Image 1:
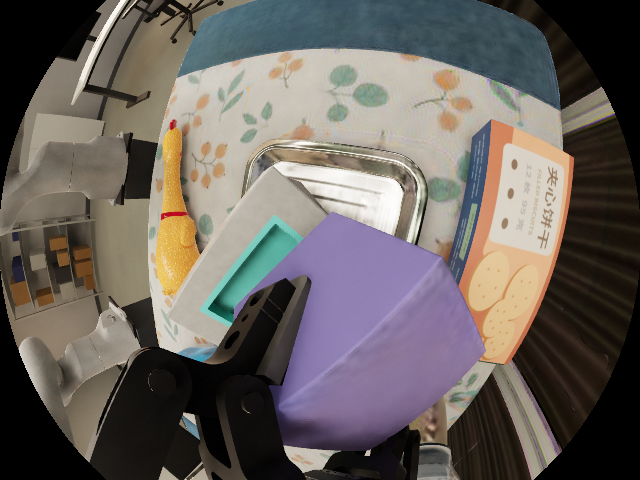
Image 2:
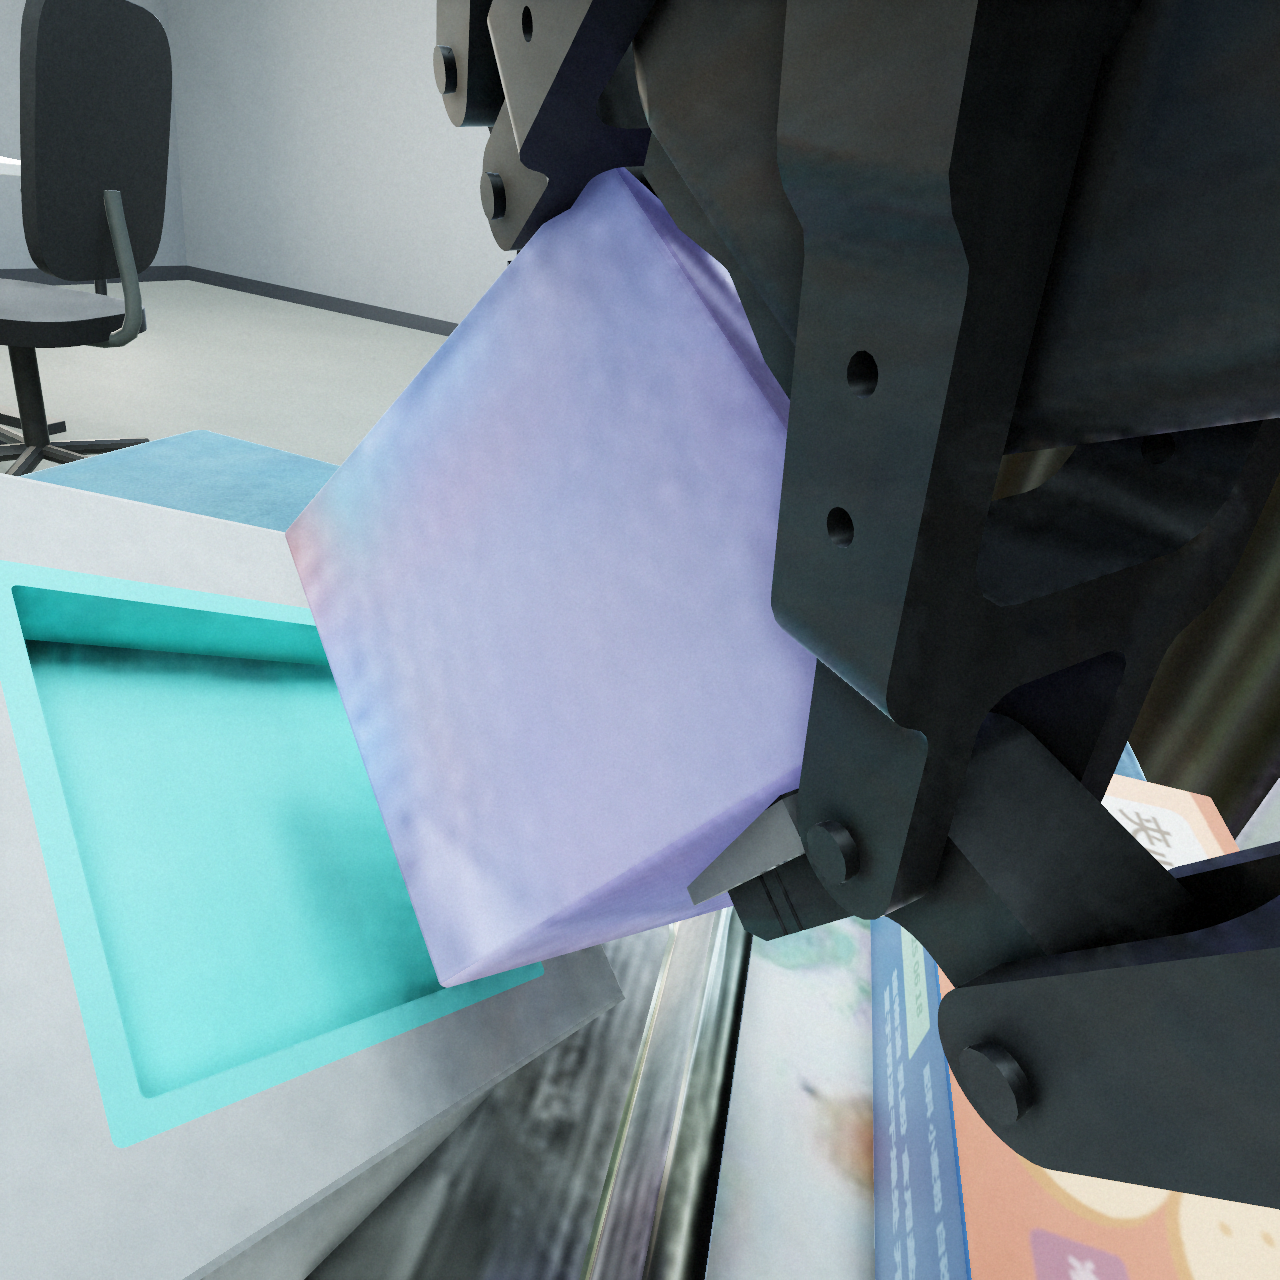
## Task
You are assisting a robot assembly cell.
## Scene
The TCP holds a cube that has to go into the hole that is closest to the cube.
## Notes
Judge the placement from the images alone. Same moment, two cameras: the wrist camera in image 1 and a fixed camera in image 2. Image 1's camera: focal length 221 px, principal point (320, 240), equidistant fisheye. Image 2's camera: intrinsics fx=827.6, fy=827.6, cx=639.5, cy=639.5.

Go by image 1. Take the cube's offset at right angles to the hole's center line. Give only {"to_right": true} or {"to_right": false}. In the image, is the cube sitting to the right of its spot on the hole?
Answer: {"to_right": true}
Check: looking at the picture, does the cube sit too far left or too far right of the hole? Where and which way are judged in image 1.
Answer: Too far right
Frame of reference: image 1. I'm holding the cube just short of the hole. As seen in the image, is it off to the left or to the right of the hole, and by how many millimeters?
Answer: To the right, 18 mm
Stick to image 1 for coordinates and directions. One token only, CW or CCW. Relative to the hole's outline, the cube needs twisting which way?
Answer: CCW
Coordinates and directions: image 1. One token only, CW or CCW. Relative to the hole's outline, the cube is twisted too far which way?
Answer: CW
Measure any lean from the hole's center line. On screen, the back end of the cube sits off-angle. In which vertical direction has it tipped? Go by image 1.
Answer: Down
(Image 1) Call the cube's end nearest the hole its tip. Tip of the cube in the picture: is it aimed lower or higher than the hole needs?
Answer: higher
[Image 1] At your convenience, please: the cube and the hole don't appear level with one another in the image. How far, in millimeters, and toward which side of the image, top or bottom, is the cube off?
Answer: Toward the top, 10 mm
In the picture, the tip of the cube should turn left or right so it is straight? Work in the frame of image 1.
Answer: left
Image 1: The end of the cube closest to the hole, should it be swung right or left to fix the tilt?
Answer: It should be swung left.
